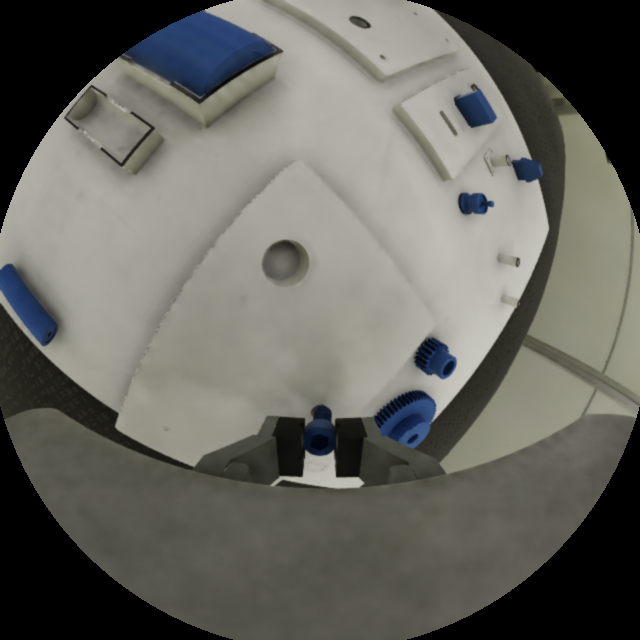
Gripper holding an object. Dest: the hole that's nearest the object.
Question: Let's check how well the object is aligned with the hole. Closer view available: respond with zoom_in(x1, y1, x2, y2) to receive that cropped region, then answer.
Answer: zoom_in(280, 380, 380, 480)
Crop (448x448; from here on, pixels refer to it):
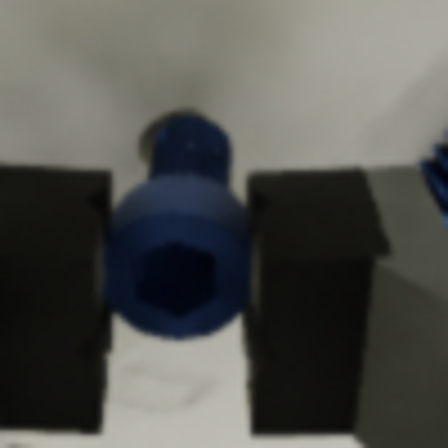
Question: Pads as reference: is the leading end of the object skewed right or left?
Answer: Right
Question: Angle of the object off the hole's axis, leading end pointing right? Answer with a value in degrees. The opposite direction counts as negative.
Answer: 13
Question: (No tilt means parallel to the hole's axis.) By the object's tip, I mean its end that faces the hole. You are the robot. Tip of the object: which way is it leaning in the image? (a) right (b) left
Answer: a
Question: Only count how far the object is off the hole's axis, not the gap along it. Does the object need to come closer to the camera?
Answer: No.
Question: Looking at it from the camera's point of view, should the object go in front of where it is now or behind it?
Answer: behind
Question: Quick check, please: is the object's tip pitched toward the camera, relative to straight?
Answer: No
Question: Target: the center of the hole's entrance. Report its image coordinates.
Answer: (177, 140)
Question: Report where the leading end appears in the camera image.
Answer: (193, 148)
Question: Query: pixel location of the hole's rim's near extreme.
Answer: (165, 115)
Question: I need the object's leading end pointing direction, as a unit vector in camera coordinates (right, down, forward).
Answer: [0.06, 0.01, 1.00]
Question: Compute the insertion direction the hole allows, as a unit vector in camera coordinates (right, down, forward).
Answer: [-0.32, -0.35, 0.88]
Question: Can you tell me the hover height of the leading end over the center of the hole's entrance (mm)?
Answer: 5 mm
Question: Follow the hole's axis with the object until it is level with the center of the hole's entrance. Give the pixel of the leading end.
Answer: (176, 116)
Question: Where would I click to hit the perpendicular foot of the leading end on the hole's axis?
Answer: (193, 172)
